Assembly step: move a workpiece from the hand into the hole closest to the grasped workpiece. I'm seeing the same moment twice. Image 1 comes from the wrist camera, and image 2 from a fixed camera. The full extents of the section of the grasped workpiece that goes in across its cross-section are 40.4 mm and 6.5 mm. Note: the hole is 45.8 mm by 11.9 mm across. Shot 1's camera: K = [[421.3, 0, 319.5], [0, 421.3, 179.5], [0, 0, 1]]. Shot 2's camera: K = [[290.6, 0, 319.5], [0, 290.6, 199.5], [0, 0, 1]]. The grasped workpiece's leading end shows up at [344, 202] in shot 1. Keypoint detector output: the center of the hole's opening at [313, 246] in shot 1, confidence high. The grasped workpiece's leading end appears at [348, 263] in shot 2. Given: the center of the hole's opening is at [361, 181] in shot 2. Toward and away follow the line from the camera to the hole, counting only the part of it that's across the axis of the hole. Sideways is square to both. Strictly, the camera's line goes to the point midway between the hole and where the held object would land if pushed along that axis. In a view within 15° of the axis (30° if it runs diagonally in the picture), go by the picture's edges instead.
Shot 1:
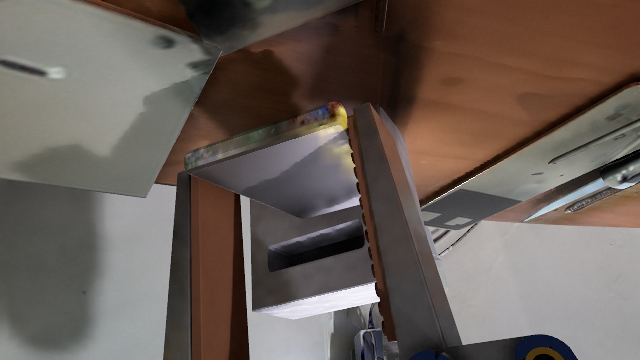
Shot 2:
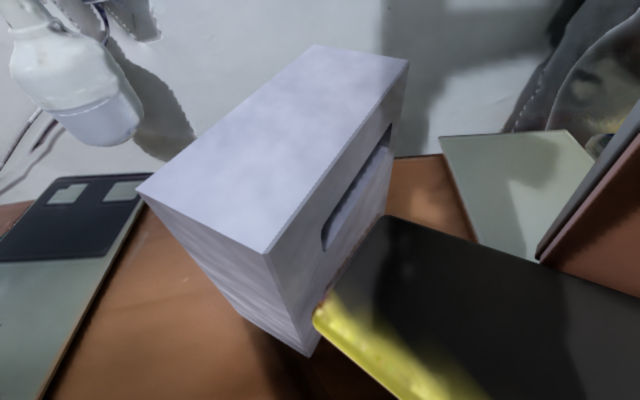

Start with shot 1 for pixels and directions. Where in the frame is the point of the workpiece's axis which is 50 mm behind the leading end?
[284, 158]
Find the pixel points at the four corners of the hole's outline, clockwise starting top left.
[267, 246], [361, 217], [366, 246], [268, 273]
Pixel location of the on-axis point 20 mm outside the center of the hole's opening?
[285, 233]
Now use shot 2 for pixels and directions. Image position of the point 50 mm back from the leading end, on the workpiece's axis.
[573, 382]
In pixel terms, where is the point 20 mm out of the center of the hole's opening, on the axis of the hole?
[432, 206]
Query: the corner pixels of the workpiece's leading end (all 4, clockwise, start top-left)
[380, 210], [380, 224], [310, 325], [305, 315]
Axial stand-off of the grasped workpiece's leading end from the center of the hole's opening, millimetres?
5.2 mm
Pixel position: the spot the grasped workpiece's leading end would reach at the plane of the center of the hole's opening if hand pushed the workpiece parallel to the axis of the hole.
[331, 255]
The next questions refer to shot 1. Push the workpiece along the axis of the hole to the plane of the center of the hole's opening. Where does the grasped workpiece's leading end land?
[349, 206]
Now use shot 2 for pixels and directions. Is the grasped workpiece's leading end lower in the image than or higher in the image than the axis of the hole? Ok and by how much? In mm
Lower, 22.4 mm
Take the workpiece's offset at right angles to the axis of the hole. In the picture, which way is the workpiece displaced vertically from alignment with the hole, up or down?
Down
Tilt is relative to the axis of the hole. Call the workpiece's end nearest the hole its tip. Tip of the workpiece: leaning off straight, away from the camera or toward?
Away
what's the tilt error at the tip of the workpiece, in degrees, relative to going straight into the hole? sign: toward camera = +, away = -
-9°
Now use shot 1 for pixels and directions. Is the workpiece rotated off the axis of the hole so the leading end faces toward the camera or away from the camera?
Away
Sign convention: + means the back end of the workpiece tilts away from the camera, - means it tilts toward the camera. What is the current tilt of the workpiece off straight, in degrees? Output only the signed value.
-9
